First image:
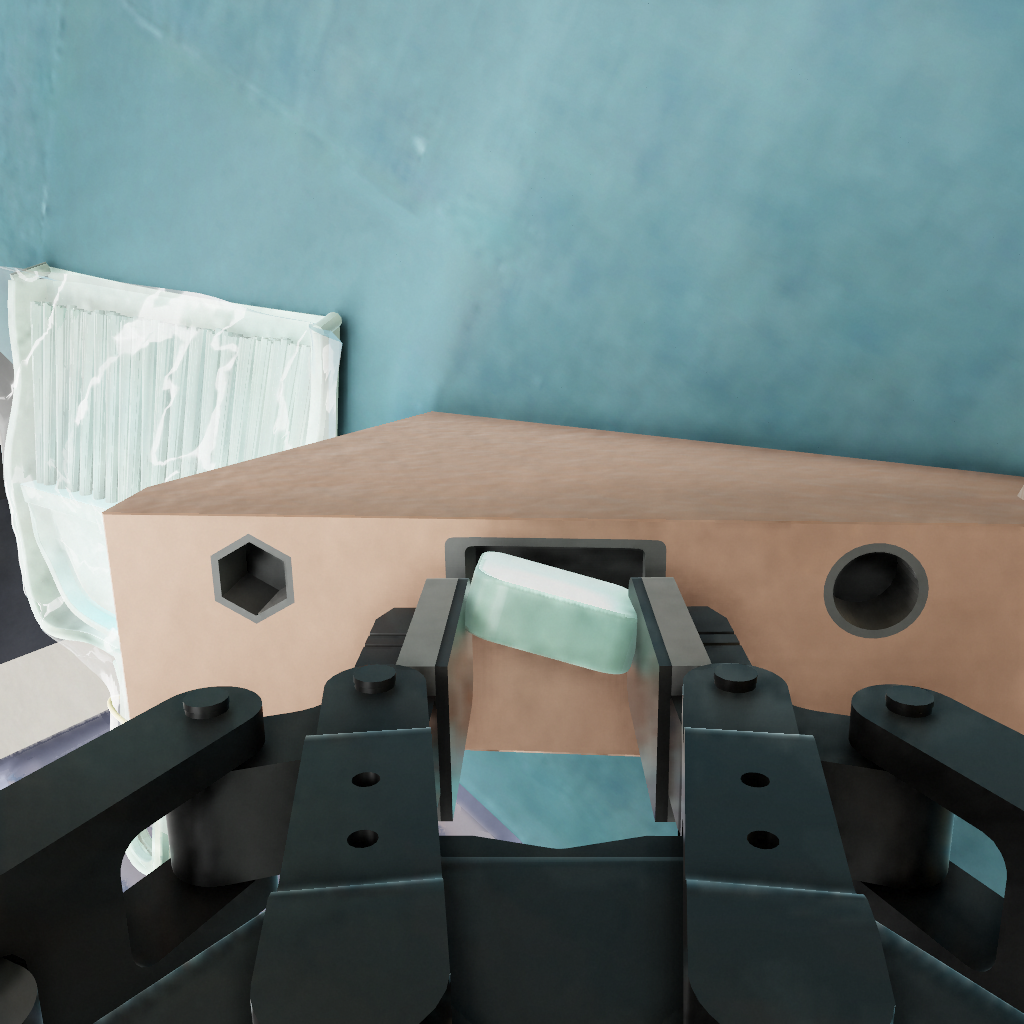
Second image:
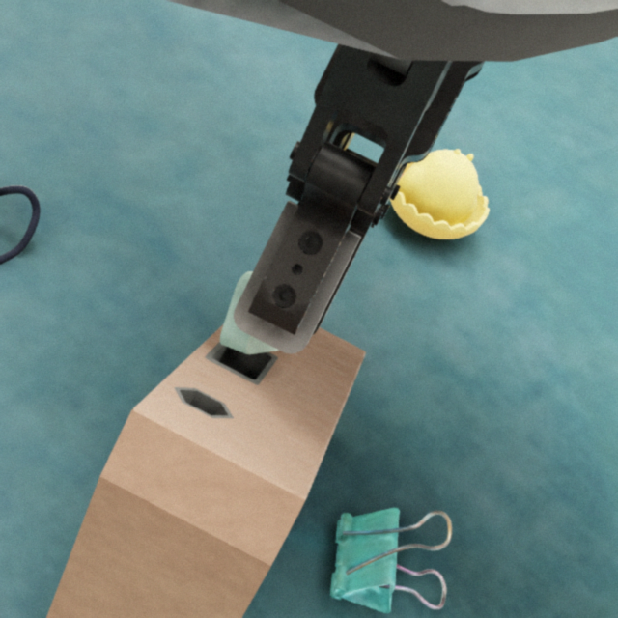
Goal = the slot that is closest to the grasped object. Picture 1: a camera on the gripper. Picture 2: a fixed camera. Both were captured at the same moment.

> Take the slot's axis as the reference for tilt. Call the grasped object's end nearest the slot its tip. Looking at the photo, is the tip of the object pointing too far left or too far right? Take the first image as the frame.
It's pointing too far left.

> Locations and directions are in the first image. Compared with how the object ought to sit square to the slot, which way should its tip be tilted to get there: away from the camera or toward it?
Toward it

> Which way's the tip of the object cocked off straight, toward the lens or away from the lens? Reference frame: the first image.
Away

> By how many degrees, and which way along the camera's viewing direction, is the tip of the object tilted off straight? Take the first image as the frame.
10° away from the camera

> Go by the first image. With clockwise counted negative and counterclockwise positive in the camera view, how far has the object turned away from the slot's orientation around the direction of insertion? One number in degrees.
-16°
